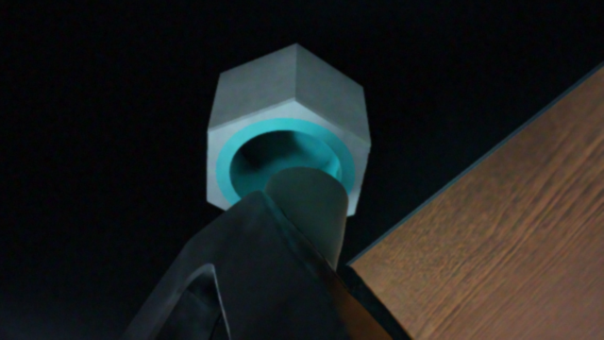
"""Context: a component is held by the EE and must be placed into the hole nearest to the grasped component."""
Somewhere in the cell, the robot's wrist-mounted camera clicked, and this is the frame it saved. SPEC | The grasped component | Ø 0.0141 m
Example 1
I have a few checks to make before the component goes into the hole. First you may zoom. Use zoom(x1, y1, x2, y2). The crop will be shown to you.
zoom(200, 10, 510, 320)
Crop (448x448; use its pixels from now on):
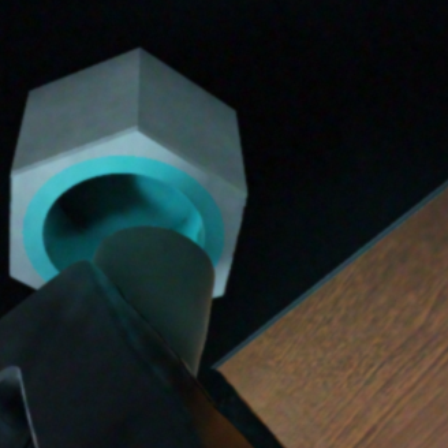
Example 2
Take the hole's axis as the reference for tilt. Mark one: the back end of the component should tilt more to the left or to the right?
right
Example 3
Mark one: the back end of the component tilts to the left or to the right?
left
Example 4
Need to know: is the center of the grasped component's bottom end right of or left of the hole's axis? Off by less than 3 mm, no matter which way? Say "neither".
Right
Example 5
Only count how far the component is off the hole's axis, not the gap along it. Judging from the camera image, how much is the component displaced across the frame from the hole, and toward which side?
3.6 mm toward the right
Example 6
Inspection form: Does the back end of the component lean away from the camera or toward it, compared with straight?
The back end leans 3.6° away from the camera.
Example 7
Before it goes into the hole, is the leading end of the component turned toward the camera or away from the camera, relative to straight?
toward
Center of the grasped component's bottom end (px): [154, 268]
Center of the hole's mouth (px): [123, 239]
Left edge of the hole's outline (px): [42, 237]
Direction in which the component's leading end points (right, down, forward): [0.17, -0.67, 0.72]
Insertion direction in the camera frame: [0.01, -0.64, 0.77]
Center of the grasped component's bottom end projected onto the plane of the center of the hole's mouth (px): [154, 240]
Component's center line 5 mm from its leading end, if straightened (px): [154, 298]
